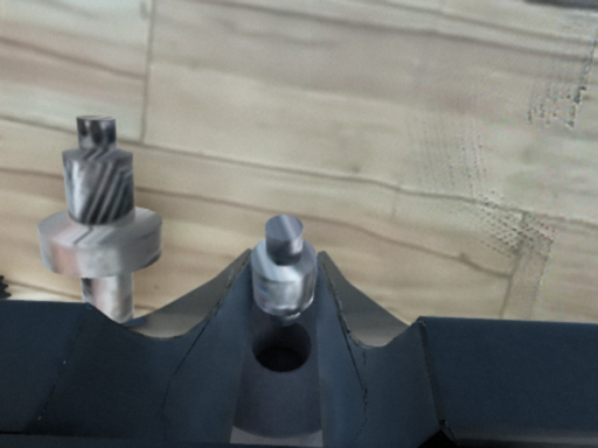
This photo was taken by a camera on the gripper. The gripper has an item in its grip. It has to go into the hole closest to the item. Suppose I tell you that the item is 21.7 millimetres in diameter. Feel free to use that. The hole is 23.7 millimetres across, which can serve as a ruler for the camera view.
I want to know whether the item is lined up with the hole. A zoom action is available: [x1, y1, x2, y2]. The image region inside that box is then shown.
[150, 170, 410, 430]
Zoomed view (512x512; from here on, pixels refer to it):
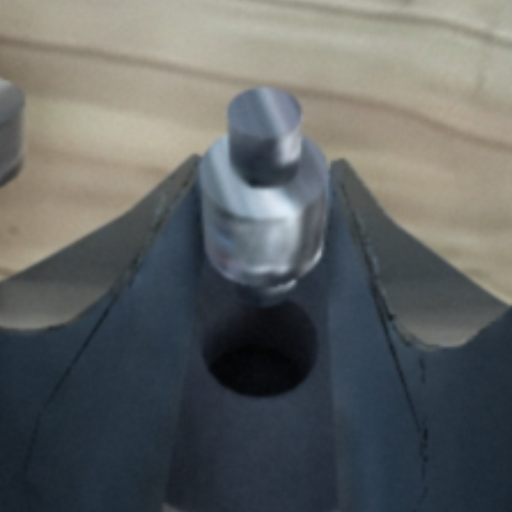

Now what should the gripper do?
Tilt the item's back end 3.5° right and 2.4° towards the camera, pivoting on its leading end. Shift the item 0.47 cm towards the camera. Then push it straight in.
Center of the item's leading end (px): (263, 278)
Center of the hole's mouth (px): (259, 341)
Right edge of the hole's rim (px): (319, 347)
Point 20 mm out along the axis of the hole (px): (266, 284)
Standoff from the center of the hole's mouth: 1.49 cm
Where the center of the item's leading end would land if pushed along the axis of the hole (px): (259, 320)
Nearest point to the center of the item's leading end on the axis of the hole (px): (264, 300)
